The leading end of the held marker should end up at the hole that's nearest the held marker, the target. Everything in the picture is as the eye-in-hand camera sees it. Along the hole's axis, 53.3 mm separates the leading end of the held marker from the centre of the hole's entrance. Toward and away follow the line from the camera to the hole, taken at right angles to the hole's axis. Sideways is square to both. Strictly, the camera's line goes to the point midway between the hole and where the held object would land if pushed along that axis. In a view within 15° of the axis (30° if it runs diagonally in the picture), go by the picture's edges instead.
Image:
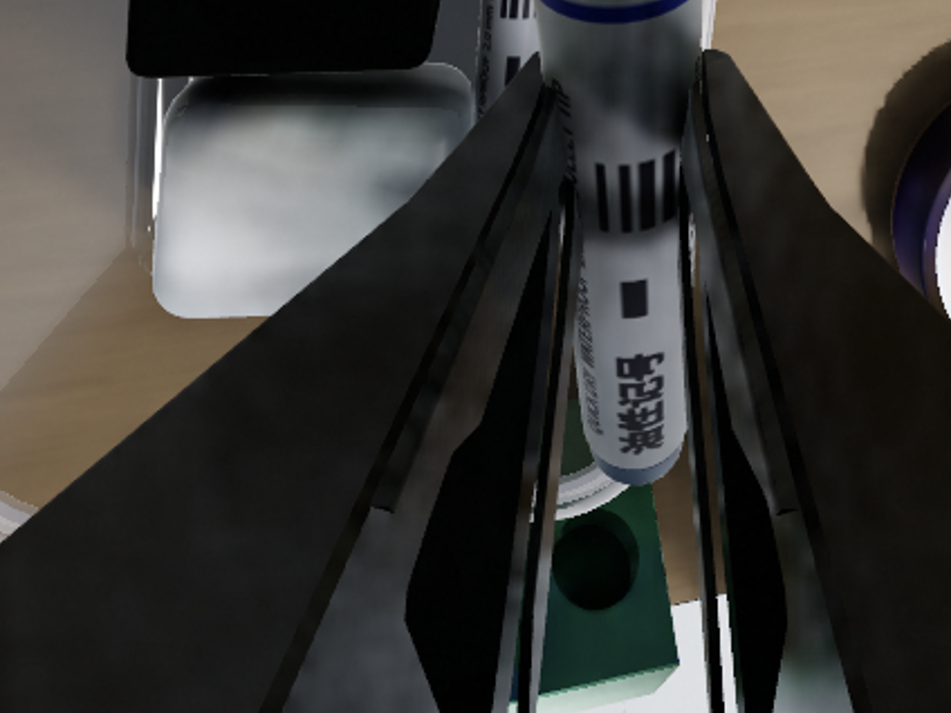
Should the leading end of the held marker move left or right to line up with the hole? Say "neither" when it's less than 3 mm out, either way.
neither
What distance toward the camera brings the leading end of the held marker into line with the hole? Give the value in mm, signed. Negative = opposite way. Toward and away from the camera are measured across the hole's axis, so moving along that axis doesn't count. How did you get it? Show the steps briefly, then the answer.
Leading end at x=636, y=439, hole at x=595, y=557
Gap along the axis ≈ 53.3 mm
Pushed straight in, it lands at x=592, y=538
Its miss has a component of 13.7 px away from the camera
Scale that way ≈ 5.95 px/mm
Offset = 13.7 / 5.95 = 2.3 mm
Final answer: +2.3
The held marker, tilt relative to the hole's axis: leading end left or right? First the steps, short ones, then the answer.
Leading end at x=636, y=439
50 mm back along its center line: x=627, y=256
If it were straight, that would be at x=702, y=293
The difference has a component of 83.8 px left
At about 7.81 px/mm, that's 83.8 / 7.81 = 10.7 mm
Its rear end leans asin(10.7 / 50) = 12° that way, so its leading end points right
Final answer: right
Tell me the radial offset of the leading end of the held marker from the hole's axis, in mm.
3.2 mm
